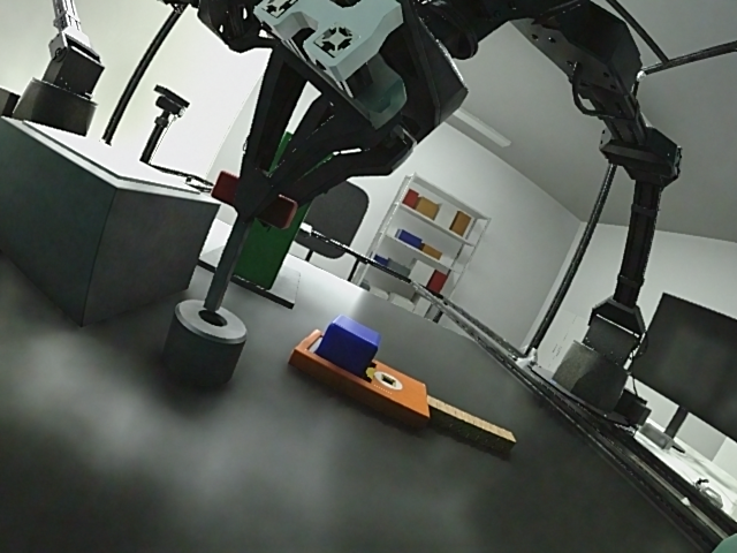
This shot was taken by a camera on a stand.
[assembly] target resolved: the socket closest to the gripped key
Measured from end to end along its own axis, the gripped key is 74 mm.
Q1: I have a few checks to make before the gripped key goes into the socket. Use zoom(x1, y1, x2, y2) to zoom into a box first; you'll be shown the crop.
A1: zoom(150, 240, 270, 360)
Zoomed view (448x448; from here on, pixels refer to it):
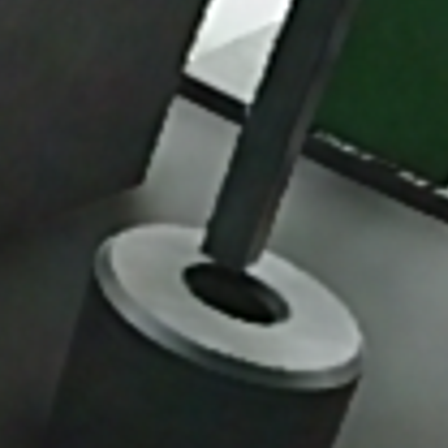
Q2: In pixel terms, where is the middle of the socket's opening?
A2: [236, 293]
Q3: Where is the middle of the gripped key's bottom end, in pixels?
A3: [228, 258]
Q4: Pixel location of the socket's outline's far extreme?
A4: [243, 273]
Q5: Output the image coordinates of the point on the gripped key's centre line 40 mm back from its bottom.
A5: [318, 16]
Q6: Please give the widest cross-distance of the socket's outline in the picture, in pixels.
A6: 110 px
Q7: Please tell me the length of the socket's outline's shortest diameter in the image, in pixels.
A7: 45 px
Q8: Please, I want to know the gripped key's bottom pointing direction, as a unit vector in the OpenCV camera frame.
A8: [-0.43, 0.89, 0.12]
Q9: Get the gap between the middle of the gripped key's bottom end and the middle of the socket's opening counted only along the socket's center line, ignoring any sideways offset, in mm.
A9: 2 mm
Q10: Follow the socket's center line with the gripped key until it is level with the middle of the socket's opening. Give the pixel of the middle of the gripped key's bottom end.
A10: [224, 268]
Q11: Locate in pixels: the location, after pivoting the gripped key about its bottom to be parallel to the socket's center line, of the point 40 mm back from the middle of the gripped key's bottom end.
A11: [324, 18]
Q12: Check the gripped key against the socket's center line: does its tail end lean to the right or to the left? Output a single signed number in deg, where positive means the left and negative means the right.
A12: 1
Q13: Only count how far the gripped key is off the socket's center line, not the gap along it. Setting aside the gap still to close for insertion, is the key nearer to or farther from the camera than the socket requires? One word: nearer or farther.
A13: farther
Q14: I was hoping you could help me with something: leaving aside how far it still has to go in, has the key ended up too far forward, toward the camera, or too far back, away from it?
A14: back
